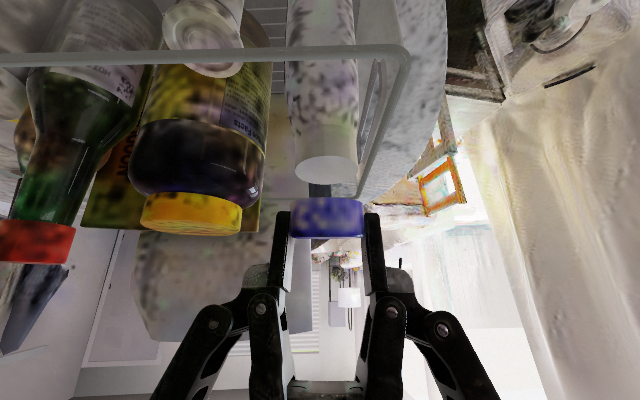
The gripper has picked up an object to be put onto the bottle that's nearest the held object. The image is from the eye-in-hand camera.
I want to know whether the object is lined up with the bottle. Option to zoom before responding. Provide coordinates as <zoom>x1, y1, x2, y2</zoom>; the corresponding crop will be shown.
<zoom>270, 120, 400, 250</zoom>
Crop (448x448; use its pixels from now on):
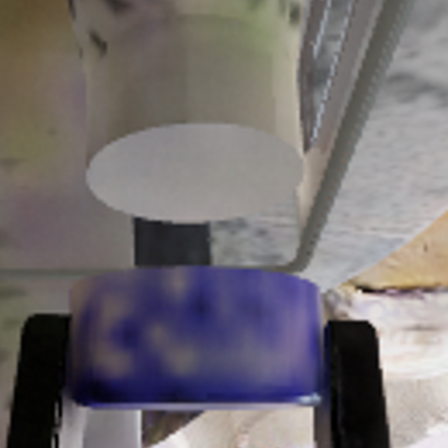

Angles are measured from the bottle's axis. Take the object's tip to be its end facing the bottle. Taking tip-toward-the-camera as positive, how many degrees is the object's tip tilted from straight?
8.0 degrees

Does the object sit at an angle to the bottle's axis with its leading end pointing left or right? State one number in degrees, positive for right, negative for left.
+0.4
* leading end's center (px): (195, 290)
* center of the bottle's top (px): (194, 179)
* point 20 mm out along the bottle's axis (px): (195, 298)
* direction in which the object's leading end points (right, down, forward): [0.00, -0.98, 0.19]
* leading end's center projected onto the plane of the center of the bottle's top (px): (193, 179)
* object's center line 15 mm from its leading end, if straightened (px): (196, 387)
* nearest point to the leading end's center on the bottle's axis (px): (195, 290)
